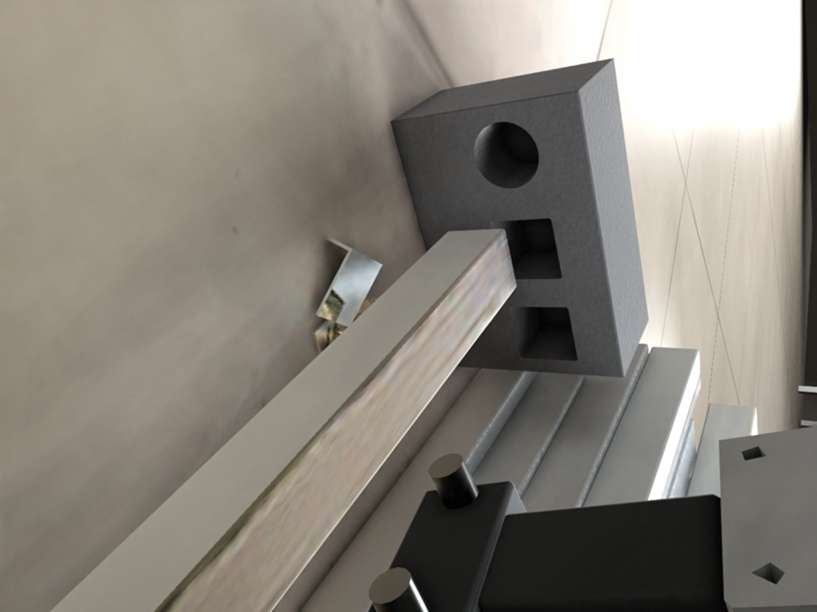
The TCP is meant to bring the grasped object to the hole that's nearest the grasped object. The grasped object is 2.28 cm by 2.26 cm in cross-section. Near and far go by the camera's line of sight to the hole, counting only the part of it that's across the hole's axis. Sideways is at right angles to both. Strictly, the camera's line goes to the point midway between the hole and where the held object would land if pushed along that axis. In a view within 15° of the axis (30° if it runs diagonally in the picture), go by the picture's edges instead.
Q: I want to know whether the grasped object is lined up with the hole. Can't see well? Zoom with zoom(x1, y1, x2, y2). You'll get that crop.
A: zoom(280, 60, 600, 380)
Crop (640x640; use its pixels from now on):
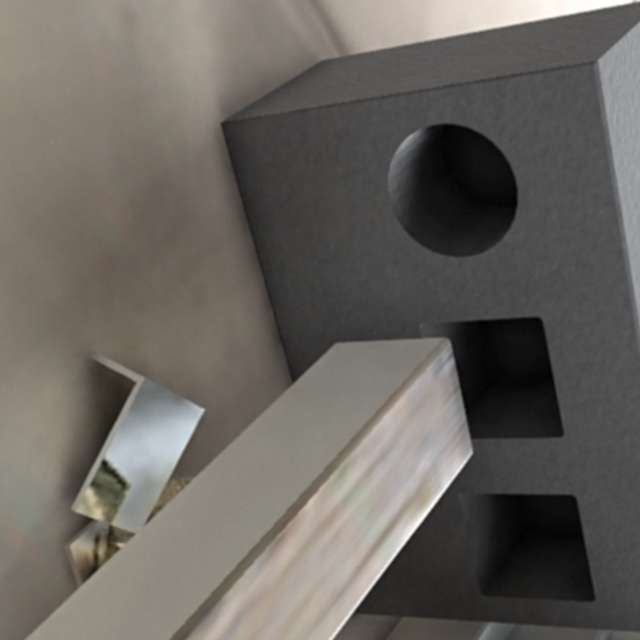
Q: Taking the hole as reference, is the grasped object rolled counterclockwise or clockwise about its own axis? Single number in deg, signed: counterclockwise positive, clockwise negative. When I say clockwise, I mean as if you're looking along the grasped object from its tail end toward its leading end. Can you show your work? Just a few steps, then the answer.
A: Across its leading end, its midline runs from (389, 340) to (415, 455)
Matched to the hole, that would run from (389, 340) to (416, 455)
So it's rolled about 1° clockwise
=> -1
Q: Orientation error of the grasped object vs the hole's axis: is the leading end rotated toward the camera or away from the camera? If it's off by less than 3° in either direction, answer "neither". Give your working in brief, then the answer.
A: Leading end at (402, 399)
50 mm back along its center line: (274, 542)
If it were straight, that would be at (272, 547)
The difference has a component of 5.0 px toward the camera
At about 4.71 px/mm, that's 5.0 / 4.71 = 1.1 mm
Its tail end leans asin(1.1 / 50) = 1° that way, so its leading end points away from the camera
=> neither
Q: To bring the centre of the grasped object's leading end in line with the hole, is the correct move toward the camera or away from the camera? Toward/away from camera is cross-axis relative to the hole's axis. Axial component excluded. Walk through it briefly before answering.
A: Leading end at (402, 399), hole at (491, 380)
Gap along the axis ≈ 28.1 mm
Pushed straight in, it lands at (460, 333)
Its miss has a component of 16.8 px toward the camera
Scale that way ≈ 4.39 px/mm
Offset = 16.8 / 4.39 = 3.8 mm
=> Away
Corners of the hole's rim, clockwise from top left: (418, 324), (541, 316), (565, 437), (445, 439)
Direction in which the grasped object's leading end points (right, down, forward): [0.47, -0.48, 0.74]
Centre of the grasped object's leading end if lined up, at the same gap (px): (436, 449)
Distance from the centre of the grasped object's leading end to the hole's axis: 11.0 mm
